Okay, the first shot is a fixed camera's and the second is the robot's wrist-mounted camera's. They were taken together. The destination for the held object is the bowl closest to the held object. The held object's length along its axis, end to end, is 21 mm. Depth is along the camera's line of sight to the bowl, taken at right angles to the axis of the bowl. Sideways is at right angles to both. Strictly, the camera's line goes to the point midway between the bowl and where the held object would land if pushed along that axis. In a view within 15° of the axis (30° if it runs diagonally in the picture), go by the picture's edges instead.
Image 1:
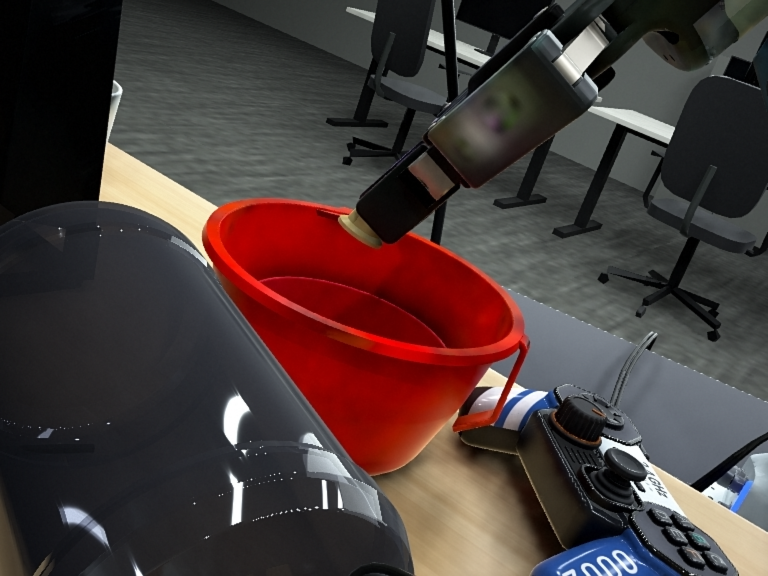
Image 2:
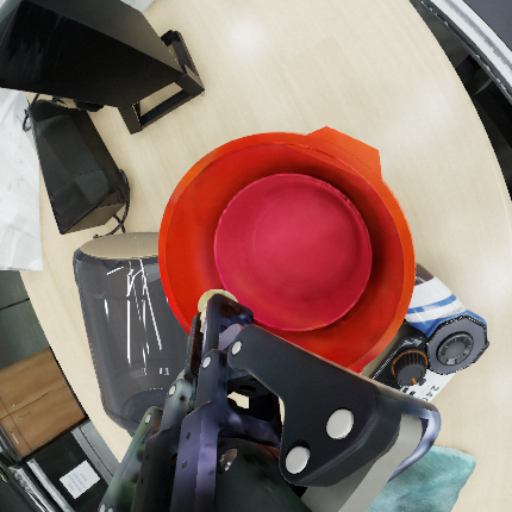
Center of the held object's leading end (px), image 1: (359, 233)
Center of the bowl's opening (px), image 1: (369, 267)
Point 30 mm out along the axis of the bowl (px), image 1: (391, 205)
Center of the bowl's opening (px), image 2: (271, 276)
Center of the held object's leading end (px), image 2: (219, 307)
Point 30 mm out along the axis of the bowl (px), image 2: (249, 298)
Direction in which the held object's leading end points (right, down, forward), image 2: [0.24, -0.20, 0.95]
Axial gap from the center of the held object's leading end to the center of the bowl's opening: 20.5 mm
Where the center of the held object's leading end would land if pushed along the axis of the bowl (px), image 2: (235, 292)
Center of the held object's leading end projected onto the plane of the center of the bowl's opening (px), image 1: (344, 277)
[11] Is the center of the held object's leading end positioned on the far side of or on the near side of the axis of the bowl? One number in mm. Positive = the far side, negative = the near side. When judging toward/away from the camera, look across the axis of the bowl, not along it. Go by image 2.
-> 22.5
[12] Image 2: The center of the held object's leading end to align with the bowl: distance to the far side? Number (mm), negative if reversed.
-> -22.5
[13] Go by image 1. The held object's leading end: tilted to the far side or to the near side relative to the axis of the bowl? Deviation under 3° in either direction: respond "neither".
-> Near side
